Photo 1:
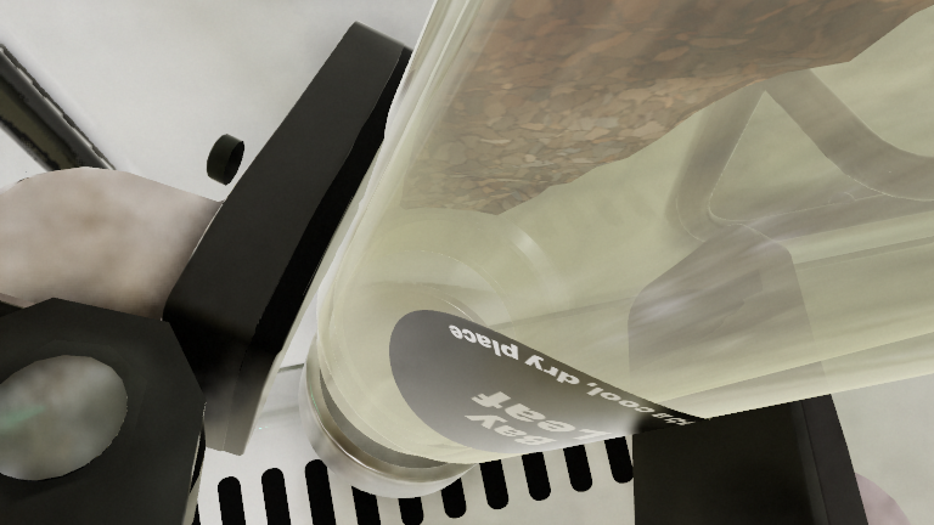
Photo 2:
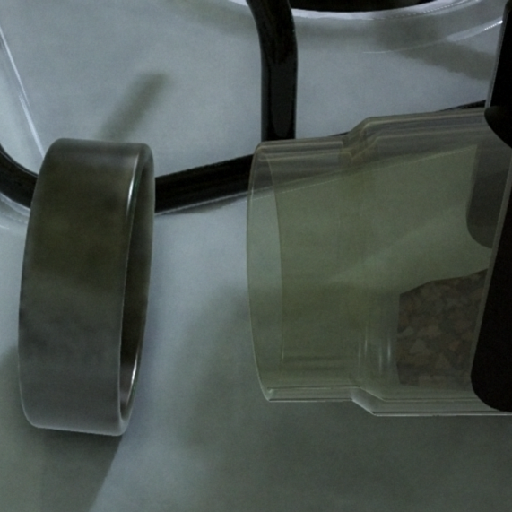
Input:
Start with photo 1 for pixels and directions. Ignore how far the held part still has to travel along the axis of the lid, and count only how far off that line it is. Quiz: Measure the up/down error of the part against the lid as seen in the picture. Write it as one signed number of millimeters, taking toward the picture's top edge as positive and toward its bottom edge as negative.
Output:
-3.2 mm

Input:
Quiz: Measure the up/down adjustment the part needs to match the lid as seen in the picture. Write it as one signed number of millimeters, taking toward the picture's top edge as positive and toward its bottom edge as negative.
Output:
+3.2 mm

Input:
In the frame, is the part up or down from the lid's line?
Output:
It's down from the line in the frame.

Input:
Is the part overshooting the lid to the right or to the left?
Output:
left

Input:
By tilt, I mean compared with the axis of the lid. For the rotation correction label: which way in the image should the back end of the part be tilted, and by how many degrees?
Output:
Left, 2°

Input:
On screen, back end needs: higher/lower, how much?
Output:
Higher, 11°

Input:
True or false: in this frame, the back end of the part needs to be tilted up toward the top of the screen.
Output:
True

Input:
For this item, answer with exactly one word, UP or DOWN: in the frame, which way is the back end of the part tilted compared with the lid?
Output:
DOWN
